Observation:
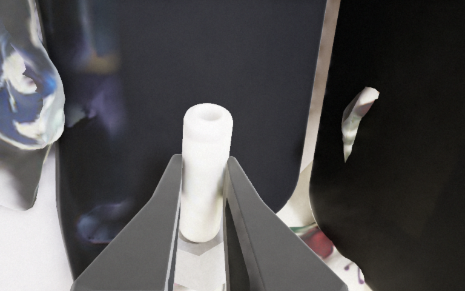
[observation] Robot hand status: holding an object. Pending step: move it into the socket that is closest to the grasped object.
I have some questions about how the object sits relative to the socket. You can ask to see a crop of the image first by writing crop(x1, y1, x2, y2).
crop(100, 90, 300, 290)
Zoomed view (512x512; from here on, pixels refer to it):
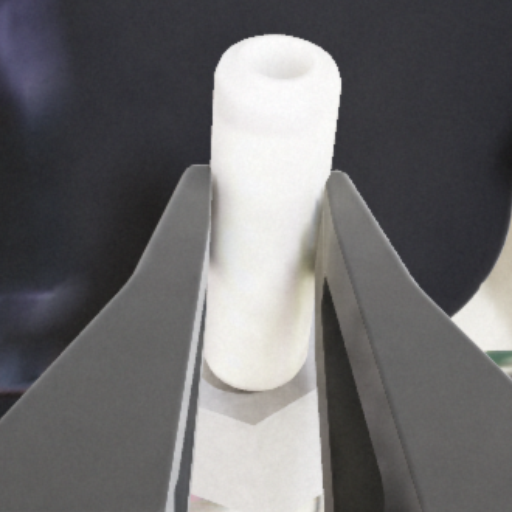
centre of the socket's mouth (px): (250, 347)
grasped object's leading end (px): (254, 358)
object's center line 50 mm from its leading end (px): (275, 109)
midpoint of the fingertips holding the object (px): (264, 198)
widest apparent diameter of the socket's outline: 117 px
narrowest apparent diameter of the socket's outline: 87 px
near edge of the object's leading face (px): (260, 395)
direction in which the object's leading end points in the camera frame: [-0.10, 0.76, 0.64]
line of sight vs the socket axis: 42°
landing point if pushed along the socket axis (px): (256, 369)
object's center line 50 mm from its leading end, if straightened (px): (207, 106)
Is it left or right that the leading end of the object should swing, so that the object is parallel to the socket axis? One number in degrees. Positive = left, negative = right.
-10
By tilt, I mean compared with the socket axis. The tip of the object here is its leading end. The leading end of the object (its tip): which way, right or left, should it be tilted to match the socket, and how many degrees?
Right, 10°
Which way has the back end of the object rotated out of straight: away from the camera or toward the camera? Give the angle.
Toward the camera, 2°
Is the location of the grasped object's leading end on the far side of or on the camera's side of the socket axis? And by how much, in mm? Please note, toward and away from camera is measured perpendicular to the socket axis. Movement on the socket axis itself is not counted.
camera's side, 4.6 mm
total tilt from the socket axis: 10°
